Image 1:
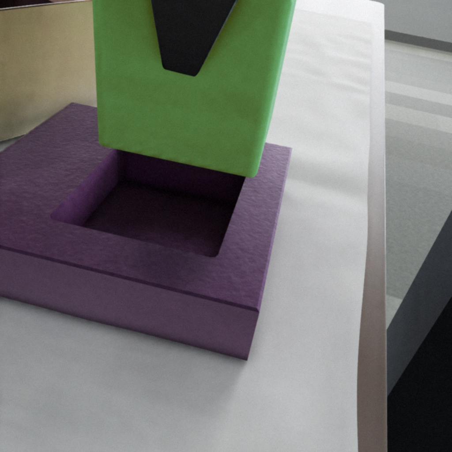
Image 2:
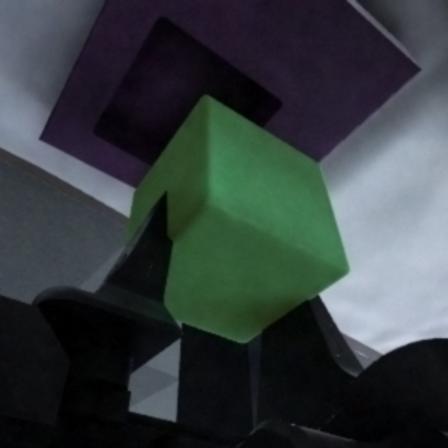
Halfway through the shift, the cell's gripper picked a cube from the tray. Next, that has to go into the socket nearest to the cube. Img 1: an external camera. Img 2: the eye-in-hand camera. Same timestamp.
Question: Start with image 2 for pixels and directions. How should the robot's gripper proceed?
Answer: Shift the cube 17.6 mm to the left and 19.3 mm nearer to the camera. Then guide it straight in.
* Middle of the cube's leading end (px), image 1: (194, 131)
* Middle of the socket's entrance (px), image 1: (159, 192)
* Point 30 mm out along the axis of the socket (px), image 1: (161, 121)
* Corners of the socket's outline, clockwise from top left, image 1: (118, 144), (247, 171), (216, 258), (46, 218)
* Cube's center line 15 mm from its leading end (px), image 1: (198, 97)
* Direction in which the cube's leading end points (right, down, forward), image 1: [-0.14, 0.79, 0.59]
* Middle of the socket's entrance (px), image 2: (184, 118)
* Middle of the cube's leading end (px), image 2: (223, 178)
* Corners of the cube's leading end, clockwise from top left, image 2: (204, 91), (320, 162), (237, 240), (133, 192)
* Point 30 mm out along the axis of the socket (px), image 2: (181, 159)
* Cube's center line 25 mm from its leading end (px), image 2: (225, 217)
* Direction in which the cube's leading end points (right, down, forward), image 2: [0.01, -0.74, 0.67]
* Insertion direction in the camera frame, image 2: [0.02, -0.73, 0.69]
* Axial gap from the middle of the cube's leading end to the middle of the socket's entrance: 16.4 mm
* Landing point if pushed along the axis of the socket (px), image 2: (223, 156)
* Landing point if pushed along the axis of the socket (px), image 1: (191, 166)
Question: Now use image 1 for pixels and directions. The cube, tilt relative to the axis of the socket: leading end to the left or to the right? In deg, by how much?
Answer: 0.9° left
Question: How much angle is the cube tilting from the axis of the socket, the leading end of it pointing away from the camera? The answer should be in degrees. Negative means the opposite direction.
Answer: -0.7
